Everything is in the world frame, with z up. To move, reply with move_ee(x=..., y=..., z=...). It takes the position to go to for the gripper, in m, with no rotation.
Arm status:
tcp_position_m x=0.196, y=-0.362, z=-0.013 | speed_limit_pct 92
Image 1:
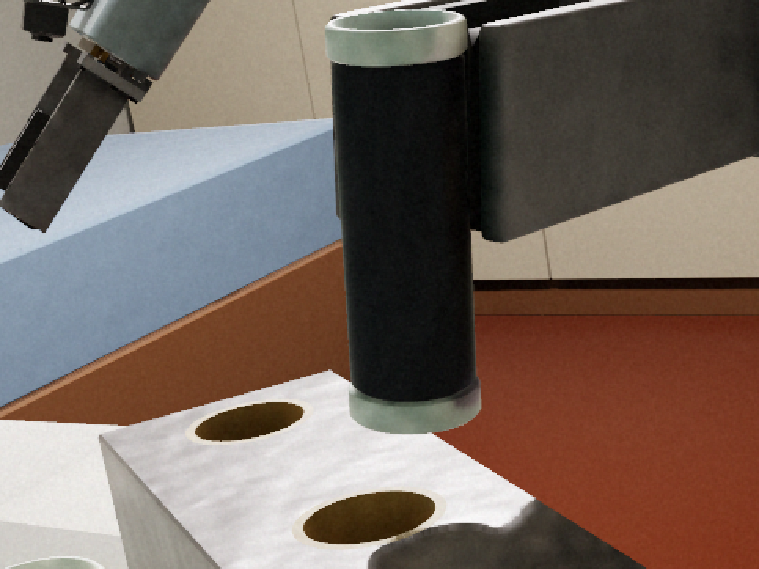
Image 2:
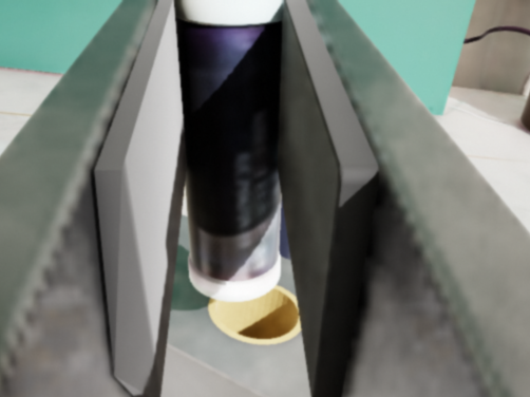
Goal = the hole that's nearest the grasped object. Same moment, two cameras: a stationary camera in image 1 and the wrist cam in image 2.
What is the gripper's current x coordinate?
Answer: 0.196

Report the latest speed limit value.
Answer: 92%
